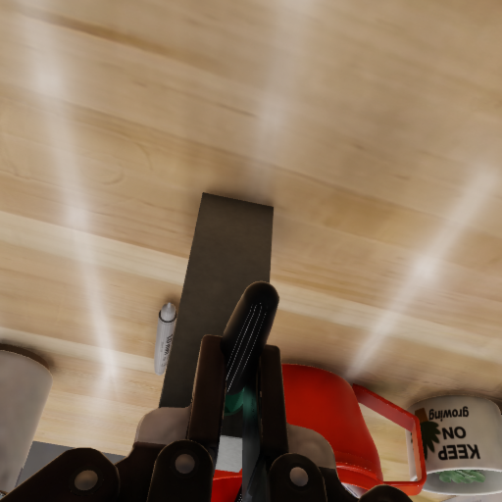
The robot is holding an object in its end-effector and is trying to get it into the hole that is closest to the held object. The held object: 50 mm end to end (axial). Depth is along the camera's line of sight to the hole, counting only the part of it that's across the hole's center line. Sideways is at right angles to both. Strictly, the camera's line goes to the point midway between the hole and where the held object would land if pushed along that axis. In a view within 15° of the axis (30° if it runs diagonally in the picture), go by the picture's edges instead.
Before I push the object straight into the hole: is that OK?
Yes. It's lined up and straight, so slide it straight in.
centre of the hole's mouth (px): (225, 390)
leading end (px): (228, 377)
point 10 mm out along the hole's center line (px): (230, 378)
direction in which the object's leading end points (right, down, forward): [-0.21, 0.62, 0.75]
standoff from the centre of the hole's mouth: 10.3 mm
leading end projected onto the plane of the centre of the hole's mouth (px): (223, 389)
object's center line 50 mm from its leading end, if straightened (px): (265, 290)
